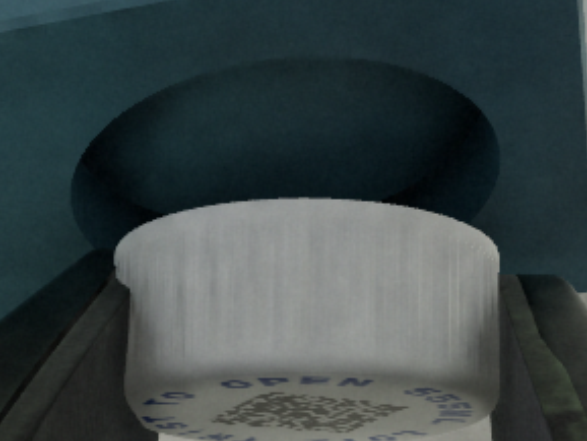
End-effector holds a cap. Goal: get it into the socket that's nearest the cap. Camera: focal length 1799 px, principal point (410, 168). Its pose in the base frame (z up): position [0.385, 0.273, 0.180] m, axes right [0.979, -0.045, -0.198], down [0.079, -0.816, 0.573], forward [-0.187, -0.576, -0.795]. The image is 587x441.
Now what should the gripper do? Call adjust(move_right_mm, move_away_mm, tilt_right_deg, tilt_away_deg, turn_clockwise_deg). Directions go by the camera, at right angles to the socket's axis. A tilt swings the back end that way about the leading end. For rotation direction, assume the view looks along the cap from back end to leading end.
adjust(-0.8, -0.3, 7, -14, 0)
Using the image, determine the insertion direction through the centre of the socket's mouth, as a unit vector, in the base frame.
[-0.30, 0.36, -0.88]
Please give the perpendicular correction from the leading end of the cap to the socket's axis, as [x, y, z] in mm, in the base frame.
[-0.8, 0.3, 0.4]
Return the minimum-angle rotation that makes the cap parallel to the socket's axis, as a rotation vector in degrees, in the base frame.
[-12, 7, 7]
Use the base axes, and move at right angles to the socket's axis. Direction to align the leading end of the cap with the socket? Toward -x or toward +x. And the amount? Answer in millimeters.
-x, 0.8 mm
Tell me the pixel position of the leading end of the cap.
(307, 258)
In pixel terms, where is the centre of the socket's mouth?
(288, 188)
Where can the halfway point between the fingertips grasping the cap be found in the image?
(310, 253)
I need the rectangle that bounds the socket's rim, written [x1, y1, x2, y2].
[70, 56, 500, 296]
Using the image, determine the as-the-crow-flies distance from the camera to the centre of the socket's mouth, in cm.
14.6 cm
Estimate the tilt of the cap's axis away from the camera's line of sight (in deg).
73°
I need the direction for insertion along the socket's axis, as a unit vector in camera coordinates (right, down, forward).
[-0.14, -0.83, 0.55]
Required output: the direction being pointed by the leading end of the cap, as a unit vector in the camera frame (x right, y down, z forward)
[-0.01, -0.94, 0.34]
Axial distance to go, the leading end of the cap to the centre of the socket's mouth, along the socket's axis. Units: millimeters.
6.6 mm
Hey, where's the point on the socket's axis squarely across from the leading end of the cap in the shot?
(297, 257)
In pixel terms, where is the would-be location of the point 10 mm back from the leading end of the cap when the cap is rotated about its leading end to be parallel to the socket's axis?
(322, 370)
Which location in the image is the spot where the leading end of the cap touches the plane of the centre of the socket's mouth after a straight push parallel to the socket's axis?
(299, 189)
